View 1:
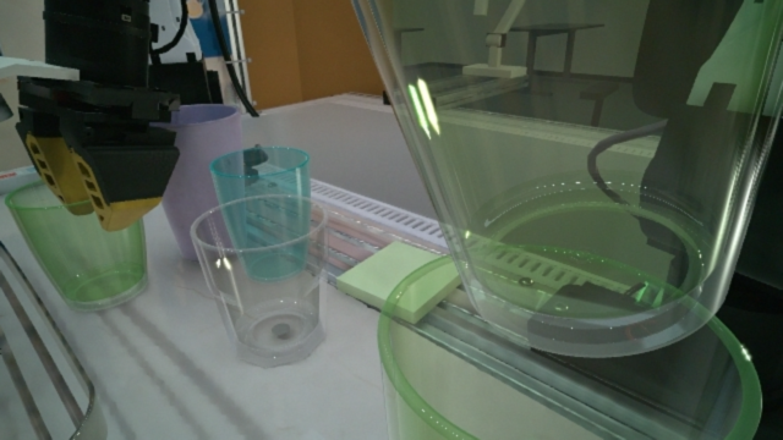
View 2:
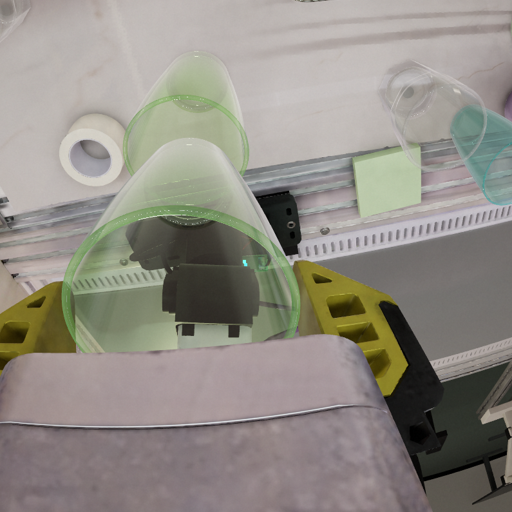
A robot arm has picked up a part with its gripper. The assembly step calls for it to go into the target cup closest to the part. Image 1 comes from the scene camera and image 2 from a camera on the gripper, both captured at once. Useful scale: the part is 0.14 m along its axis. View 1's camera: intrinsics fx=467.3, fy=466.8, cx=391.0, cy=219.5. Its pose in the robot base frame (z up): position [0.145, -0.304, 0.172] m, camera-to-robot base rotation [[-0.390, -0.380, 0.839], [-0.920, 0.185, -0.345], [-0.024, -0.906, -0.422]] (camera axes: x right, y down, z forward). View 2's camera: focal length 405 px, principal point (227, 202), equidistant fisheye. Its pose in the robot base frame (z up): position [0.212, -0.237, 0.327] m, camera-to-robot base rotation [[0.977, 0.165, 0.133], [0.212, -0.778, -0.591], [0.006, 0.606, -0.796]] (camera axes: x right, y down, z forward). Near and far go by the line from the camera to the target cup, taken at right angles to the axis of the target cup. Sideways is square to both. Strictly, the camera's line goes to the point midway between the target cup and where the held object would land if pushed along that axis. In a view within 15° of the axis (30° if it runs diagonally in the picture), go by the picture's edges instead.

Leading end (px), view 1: (583, 266)
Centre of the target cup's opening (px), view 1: (549, 324)
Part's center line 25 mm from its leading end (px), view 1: (576, 180)
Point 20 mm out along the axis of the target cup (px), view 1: (560, 251)
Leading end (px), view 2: (189, 182)
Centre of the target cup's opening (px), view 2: (185, 155)
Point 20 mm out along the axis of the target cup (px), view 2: (182, 171)
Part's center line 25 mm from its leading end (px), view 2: (188, 196)
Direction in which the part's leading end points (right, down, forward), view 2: [-0.06, -0.38, 0.92]
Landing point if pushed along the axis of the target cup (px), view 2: (190, 174)
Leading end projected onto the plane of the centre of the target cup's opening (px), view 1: (577, 297)
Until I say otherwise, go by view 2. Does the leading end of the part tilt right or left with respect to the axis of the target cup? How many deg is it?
0.6 degrees left
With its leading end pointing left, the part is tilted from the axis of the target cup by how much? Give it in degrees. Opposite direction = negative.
0.6
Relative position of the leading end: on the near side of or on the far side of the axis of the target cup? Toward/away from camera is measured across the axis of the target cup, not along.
Far side
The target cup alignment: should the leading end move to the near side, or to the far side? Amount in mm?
14.3 mm to the near side
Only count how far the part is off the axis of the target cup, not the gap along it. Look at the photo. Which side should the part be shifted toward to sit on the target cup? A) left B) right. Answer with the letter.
A
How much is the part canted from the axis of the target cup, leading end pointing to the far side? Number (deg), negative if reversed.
15.3
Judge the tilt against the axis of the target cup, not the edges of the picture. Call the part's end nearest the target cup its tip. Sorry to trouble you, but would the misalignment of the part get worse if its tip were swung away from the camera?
Yes
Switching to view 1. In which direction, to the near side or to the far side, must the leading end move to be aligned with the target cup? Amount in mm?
14.3 mm to the near side
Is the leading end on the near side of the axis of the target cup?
No
